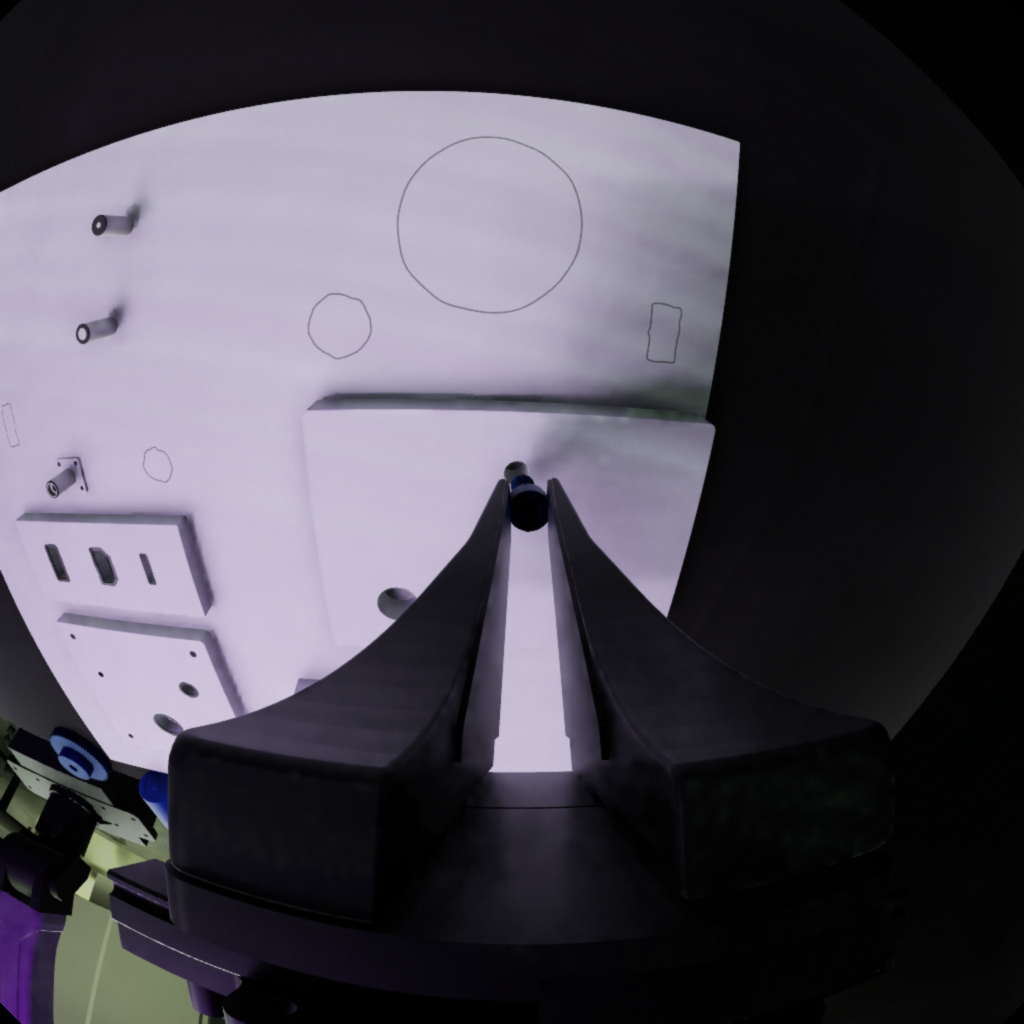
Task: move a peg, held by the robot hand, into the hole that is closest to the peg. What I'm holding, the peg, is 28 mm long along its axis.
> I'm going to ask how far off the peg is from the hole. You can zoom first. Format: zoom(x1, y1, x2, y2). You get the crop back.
zoom(440, 430, 570, 560)
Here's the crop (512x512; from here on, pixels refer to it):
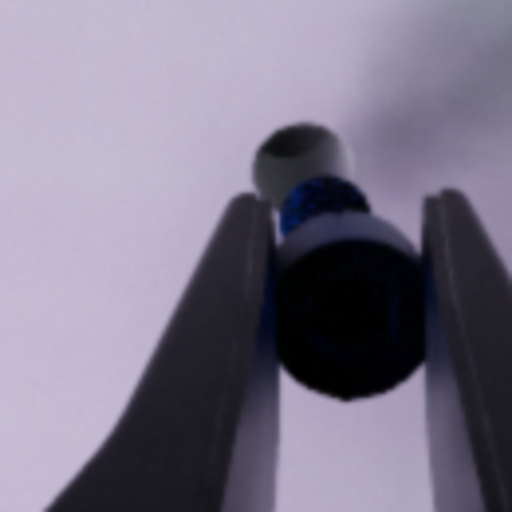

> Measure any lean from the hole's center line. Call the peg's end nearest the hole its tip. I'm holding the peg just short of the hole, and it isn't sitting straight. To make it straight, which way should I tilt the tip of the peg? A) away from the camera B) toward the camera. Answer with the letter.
B

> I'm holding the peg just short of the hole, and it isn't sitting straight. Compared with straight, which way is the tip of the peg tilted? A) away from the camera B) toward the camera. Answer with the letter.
A

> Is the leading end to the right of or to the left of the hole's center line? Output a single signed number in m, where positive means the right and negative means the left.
+0.001

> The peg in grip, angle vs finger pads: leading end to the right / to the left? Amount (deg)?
5° left

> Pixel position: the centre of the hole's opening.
(303, 170)

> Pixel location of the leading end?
(324, 218)

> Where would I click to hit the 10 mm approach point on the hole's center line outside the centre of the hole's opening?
(316, 216)

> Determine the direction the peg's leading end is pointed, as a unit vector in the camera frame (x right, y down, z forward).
[-0.05, -0.31, 0.95]

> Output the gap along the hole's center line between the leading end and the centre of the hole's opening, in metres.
0.010

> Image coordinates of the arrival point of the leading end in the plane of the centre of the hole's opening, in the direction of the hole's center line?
(310, 171)

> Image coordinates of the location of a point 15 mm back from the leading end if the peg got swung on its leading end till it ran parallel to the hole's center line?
(348, 298)
